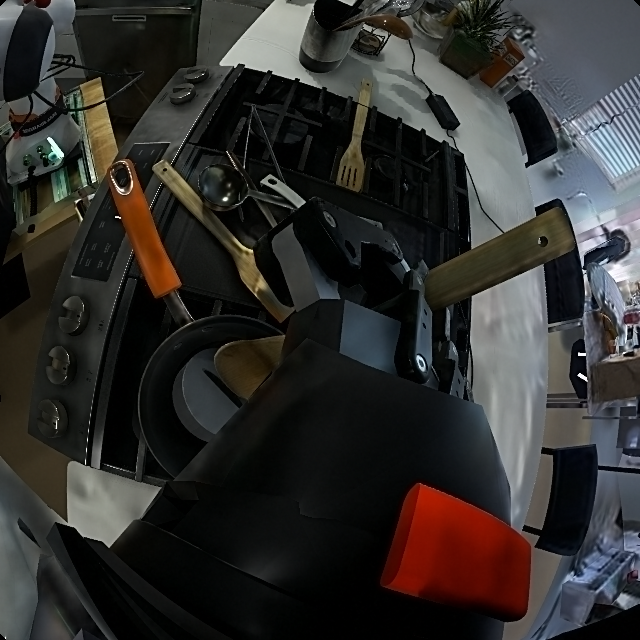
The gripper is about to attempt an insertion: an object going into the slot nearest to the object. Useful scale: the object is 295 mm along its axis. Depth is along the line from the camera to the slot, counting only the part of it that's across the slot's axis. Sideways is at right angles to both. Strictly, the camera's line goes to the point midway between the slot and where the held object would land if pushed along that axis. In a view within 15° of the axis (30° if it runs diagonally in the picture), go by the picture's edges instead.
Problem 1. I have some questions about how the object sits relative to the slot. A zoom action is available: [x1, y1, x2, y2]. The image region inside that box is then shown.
[170, 320, 290, 440]
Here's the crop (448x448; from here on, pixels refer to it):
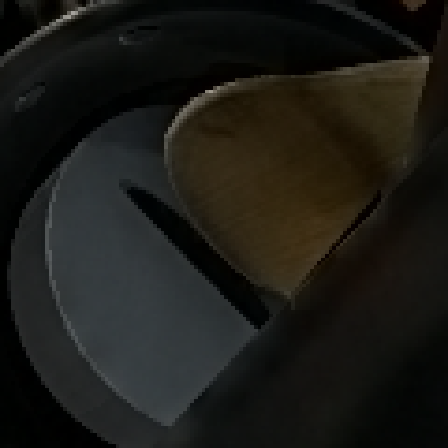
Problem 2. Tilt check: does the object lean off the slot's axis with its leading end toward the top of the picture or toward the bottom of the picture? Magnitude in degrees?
Up, 8.1 degrees
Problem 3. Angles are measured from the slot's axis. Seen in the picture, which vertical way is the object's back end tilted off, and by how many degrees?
Down, 8.1°
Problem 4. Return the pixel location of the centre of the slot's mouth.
(213, 265)
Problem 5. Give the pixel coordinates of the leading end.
(207, 231)
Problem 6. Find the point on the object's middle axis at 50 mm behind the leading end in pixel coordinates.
(324, 182)
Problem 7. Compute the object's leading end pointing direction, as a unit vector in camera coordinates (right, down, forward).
[-0.75, 0.36, 0.55]
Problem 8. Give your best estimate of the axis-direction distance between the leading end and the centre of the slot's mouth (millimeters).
5.3 mm
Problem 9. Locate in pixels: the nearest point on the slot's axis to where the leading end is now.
(222, 258)
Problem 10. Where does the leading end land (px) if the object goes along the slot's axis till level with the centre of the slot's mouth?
(197, 238)
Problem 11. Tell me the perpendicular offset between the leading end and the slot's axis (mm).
8.1 mm
